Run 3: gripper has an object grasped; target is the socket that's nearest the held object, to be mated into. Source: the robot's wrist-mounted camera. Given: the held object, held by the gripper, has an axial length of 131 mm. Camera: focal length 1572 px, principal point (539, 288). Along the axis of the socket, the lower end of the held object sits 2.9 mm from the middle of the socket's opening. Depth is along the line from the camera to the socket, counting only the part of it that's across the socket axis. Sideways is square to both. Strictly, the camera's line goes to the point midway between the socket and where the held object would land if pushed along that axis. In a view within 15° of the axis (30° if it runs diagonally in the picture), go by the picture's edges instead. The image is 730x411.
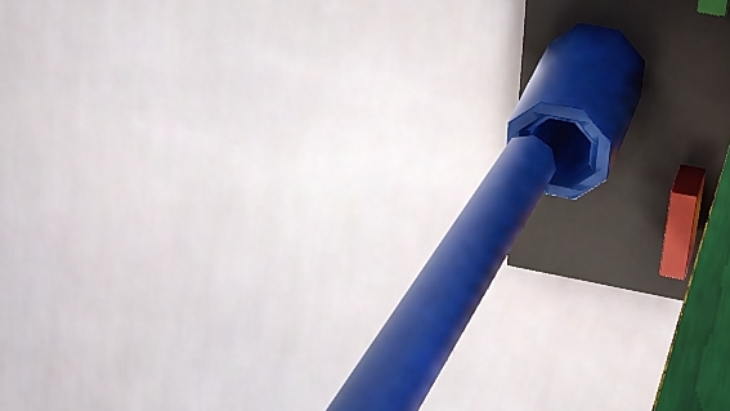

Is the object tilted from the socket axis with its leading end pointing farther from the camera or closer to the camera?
Farther
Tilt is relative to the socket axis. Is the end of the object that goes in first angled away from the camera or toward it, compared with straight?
away
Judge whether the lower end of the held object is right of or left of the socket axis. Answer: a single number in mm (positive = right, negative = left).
-3.6
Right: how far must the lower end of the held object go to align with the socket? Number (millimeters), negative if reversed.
3.6
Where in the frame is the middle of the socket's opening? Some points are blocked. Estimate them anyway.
(557, 151)
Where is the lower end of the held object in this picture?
(531, 156)
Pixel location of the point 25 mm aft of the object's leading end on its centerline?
(497, 210)
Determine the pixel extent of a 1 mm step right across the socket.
5.9
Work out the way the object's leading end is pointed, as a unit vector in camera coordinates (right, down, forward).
[0.20, -0.41, 0.89]
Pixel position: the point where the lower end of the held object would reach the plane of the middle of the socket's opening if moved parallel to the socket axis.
(535, 147)
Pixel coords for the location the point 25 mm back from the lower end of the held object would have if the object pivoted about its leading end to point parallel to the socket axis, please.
(492, 237)
